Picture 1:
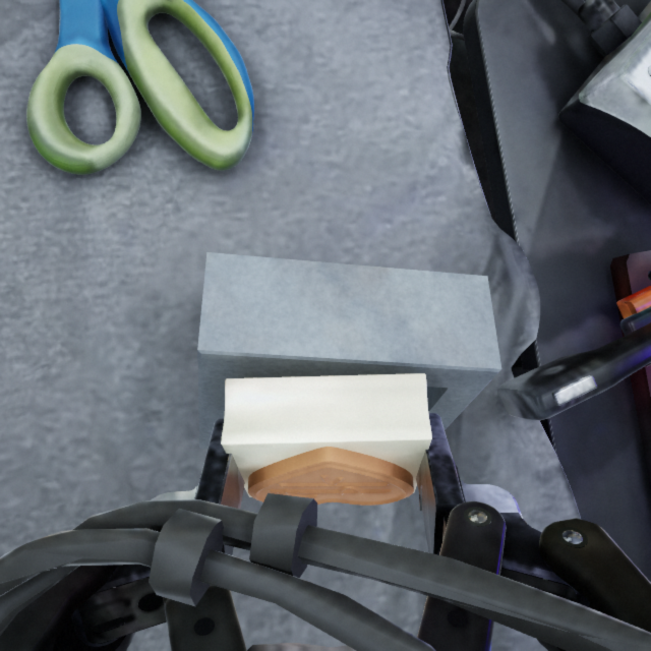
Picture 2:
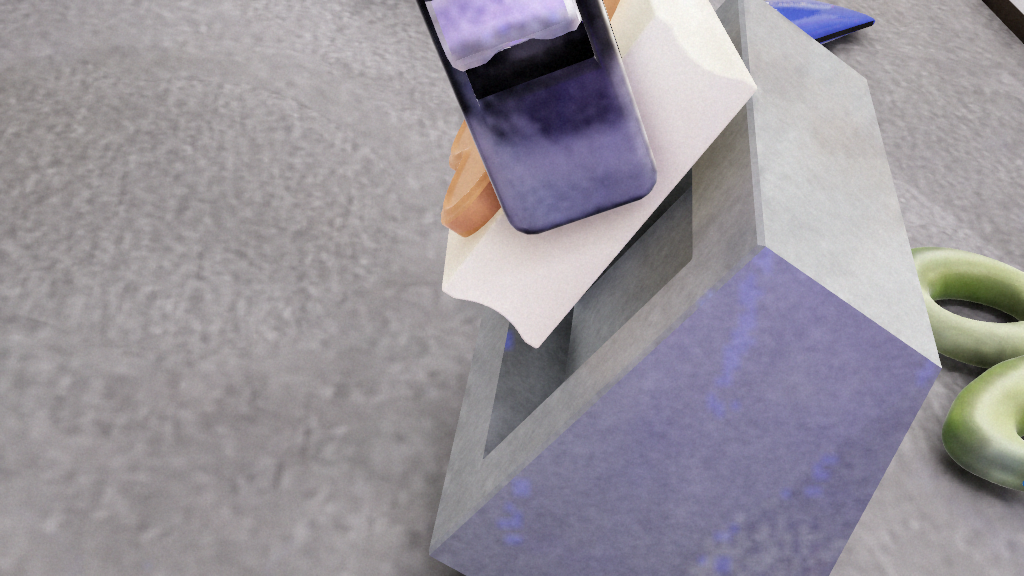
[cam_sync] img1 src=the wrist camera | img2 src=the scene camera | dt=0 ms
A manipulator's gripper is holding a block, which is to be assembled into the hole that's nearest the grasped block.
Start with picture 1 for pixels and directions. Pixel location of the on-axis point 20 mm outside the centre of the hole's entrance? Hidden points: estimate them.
(343, 478)
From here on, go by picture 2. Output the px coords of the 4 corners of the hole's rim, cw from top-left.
(692, 82), (692, 259), (482, 460), (519, 269)
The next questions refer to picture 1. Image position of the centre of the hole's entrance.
(342, 415)
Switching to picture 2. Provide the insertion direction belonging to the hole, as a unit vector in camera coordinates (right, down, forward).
[0.82, 0.51, 0.27]
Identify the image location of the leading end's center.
(626, 159)
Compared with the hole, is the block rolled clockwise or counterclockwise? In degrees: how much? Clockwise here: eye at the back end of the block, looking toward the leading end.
11 degrees counterclockwise
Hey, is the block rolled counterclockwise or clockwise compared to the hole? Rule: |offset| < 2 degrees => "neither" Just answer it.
counterclockwise
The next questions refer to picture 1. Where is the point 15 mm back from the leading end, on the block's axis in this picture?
(329, 462)
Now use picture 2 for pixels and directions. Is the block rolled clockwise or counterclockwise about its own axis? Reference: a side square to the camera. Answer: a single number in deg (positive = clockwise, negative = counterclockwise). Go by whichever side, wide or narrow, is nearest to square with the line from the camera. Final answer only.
15
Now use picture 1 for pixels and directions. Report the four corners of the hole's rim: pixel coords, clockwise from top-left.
(266, 377), (448, 387), (401, 445), (253, 439)
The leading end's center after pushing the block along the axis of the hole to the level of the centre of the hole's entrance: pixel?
(327, 394)
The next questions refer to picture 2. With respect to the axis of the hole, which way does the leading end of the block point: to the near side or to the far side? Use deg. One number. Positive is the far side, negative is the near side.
0
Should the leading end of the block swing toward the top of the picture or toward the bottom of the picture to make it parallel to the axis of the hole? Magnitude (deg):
0 degrees
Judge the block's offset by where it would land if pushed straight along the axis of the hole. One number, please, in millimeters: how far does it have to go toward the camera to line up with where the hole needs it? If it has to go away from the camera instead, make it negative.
-1.4 mm
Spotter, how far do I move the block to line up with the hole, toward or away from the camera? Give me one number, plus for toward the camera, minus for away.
-1.4 mm
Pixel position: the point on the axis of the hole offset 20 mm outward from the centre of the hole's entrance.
(492, 200)
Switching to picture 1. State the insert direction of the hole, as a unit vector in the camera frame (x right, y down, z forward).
[-0.01, -0.88, 0.48]
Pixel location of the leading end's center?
(328, 412)
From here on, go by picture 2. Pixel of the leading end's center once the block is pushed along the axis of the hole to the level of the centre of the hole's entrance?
(652, 177)
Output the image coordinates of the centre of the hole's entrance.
(590, 265)
